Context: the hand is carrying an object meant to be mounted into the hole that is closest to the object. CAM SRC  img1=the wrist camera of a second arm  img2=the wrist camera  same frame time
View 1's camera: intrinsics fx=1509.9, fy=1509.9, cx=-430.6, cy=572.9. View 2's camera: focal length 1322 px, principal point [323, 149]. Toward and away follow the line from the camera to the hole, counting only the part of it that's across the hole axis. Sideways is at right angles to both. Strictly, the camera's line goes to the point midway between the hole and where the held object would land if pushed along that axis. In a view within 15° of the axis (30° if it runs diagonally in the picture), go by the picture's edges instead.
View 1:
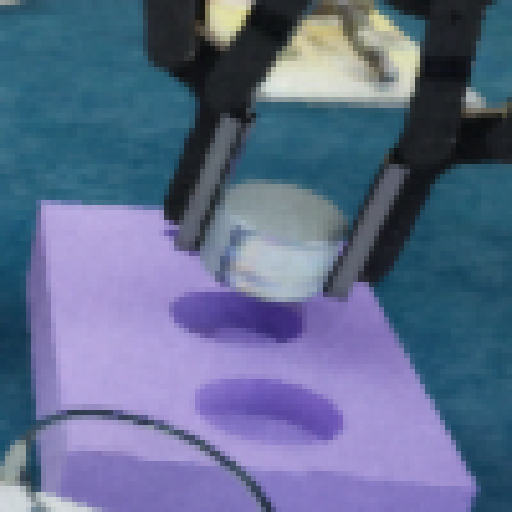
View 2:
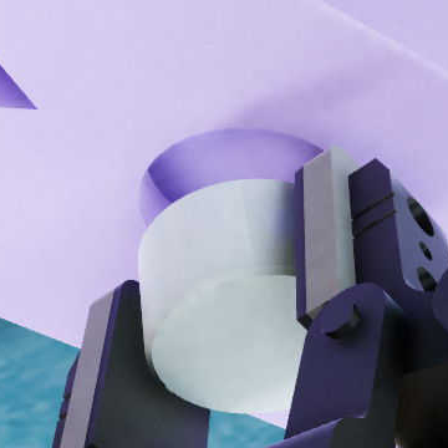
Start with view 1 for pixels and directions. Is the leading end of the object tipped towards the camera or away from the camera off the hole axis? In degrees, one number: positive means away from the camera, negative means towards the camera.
+5.5

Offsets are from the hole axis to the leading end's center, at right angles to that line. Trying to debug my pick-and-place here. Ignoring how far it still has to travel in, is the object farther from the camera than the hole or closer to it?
Farther

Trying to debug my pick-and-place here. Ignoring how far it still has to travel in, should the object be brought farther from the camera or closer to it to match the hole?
Closer

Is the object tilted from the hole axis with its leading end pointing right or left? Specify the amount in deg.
Left, 6.7°

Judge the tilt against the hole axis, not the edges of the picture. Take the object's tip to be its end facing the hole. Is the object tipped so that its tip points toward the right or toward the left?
Its tip points toward the left.
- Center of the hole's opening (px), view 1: [235, 317]
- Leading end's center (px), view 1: [260, 268]
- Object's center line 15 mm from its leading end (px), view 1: [280, 220]
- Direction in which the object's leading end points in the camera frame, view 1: [-0.05, 0.74, 0.67]
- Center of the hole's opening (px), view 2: [250, 207]
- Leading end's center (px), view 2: [249, 256]
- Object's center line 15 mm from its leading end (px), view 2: [260, 331]
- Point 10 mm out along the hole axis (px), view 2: [247, 253]
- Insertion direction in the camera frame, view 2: [0.00, -0.69, 0.72]
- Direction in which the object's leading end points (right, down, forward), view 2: [-0.15, -0.68, 0.72]
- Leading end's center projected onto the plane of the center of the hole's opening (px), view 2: [252, 190]
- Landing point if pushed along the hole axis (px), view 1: [248, 315]

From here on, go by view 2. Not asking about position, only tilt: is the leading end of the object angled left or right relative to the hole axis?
Left

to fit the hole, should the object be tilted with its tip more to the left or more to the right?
right
